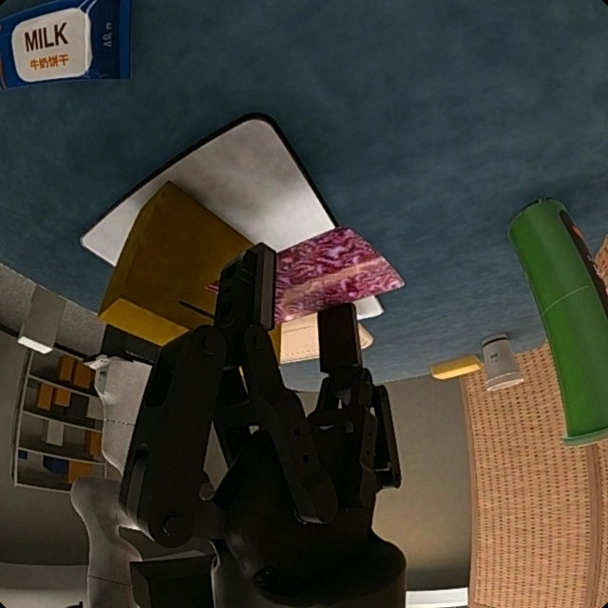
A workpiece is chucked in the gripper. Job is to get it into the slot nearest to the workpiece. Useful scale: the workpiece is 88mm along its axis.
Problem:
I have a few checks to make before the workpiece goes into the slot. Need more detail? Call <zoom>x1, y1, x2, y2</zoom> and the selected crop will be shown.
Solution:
<zoom>120, 170, 460, 510</zoom>
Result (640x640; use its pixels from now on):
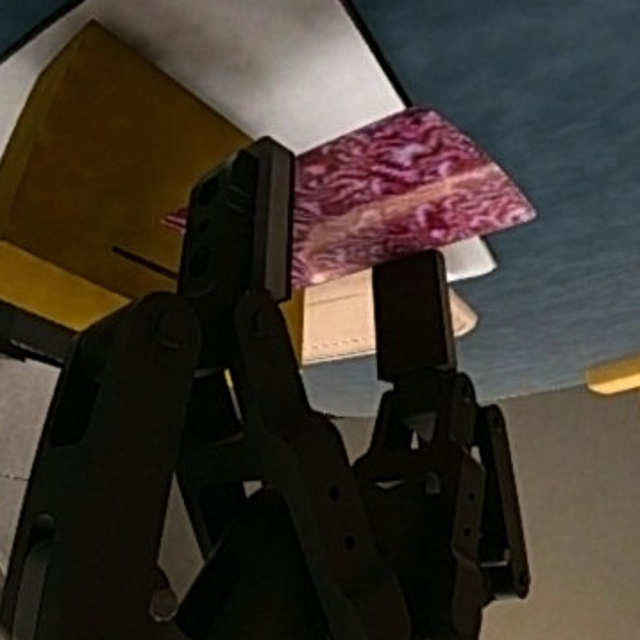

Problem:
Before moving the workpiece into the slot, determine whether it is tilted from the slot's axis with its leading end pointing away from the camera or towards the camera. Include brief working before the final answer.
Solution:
Leading end at (231, 257)
50 mm back along its center line: (357, 210)
If it were straight, that would be at (366, 204)
The difference has a component of 9.6 px towards the camera
At about 1.78 px/mm, that's 9.6 / 1.78 = 5.4 mm
Its back end leans asin(5.4 / 50) = 6° that way, so its leading end points away from the camera
Final answer: away

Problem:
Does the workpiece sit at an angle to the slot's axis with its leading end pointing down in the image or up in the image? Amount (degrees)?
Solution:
1 degree up

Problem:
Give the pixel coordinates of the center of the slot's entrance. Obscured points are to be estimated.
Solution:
(180, 278)

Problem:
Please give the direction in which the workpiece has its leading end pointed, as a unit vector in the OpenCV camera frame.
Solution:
[-0.77, 0.24, 0.59]

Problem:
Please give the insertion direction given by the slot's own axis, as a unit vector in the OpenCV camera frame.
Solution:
[-0.81, 0.28, 0.51]

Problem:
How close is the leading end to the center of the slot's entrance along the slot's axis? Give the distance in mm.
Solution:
28.8 mm

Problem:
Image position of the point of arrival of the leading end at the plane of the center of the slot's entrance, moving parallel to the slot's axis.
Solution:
(174, 280)
